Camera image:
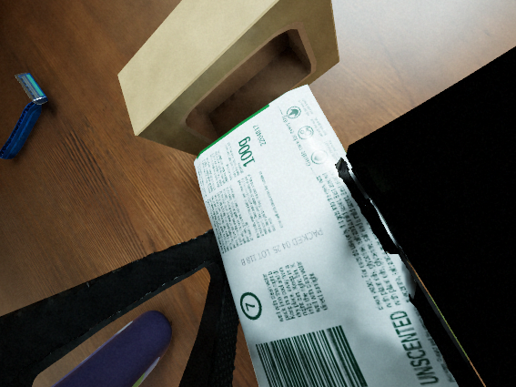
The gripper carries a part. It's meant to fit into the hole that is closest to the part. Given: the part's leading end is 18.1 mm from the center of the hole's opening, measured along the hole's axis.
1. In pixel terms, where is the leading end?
(255, 134)
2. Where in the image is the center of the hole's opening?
(248, 95)
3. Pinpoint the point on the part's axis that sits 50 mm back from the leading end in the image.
(305, 250)
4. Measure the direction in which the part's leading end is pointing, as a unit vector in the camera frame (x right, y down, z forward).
[-0.35, -0.87, 0.35]
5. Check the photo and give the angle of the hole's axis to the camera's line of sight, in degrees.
50°
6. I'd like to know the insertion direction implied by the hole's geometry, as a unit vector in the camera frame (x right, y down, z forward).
[-0.42, -0.83, 0.35]
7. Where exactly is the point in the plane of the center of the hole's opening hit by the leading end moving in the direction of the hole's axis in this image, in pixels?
(238, 104)
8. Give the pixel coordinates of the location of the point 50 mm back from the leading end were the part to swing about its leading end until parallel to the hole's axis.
(316, 245)
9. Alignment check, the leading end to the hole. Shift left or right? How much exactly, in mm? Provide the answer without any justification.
Right, 5.9 mm
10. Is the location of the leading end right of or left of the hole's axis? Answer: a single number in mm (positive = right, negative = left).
-5.9
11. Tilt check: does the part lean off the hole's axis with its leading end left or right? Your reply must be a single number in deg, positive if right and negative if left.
5
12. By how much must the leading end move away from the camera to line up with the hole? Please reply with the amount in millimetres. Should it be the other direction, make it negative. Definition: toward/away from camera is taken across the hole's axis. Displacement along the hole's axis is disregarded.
-1.4
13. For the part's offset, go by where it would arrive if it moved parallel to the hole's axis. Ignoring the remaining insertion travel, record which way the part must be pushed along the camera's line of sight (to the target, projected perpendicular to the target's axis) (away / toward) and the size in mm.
Toward, 1.4 mm
